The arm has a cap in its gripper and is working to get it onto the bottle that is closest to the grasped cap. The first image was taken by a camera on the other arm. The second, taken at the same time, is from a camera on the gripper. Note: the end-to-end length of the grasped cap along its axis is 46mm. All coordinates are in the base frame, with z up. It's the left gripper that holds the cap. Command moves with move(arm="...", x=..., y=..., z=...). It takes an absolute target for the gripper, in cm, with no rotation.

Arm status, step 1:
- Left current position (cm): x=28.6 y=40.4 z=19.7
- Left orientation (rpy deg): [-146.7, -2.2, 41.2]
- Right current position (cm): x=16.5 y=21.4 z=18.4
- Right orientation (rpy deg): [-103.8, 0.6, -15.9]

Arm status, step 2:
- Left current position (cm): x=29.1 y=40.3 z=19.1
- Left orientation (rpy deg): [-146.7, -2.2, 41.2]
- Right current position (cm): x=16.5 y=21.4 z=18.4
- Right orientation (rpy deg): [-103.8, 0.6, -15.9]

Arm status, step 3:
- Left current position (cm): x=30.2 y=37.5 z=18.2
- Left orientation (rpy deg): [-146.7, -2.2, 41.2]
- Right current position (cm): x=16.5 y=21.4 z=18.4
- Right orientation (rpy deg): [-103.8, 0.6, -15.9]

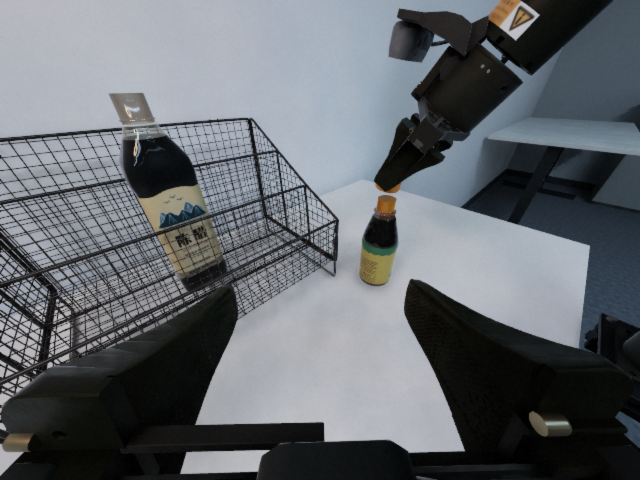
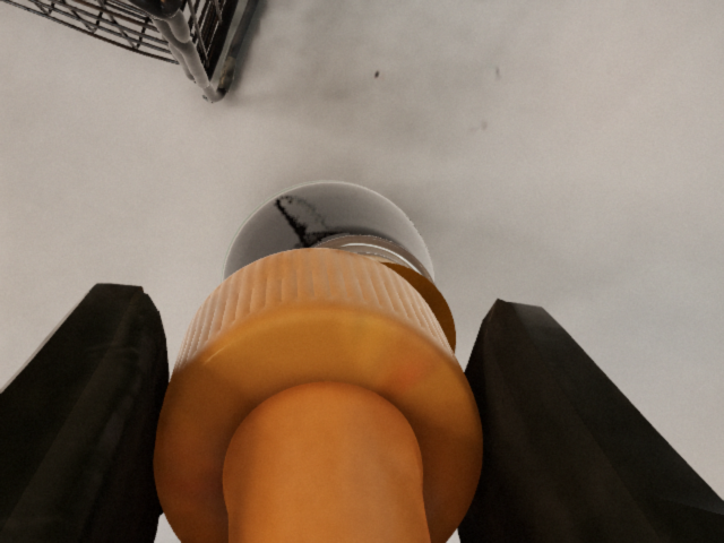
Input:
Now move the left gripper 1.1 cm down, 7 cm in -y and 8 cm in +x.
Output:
move(arm="left", x=38.2, y=30.5, z=17.1)
